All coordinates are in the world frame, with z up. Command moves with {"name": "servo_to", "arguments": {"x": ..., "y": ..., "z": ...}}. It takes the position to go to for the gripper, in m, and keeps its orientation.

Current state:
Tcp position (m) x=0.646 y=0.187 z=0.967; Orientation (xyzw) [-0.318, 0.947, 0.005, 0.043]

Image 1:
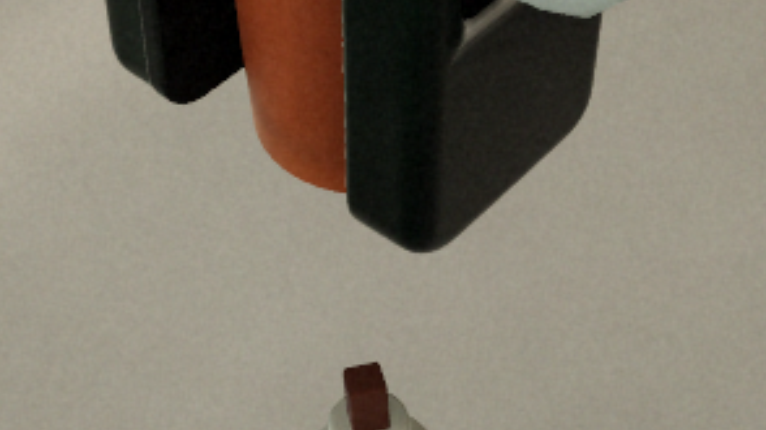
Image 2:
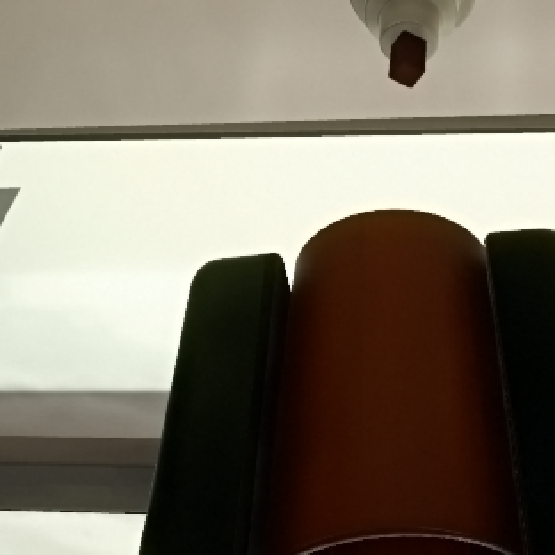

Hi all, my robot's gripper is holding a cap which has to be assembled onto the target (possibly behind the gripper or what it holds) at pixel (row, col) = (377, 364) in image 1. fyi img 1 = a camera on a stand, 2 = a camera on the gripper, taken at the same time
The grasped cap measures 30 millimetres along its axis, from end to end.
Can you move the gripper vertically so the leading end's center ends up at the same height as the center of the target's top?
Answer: {"name": "servo_to", "arguments": {"x": 0.646, "y": 0.187, "z": 0.936}}
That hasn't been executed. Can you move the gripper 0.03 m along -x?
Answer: {"name": "servo_to", "arguments": {"x": 0.616, "y": 0.187, "z": 0.967}}
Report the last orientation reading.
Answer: [-0.318, 0.947, 0.005, 0.043]
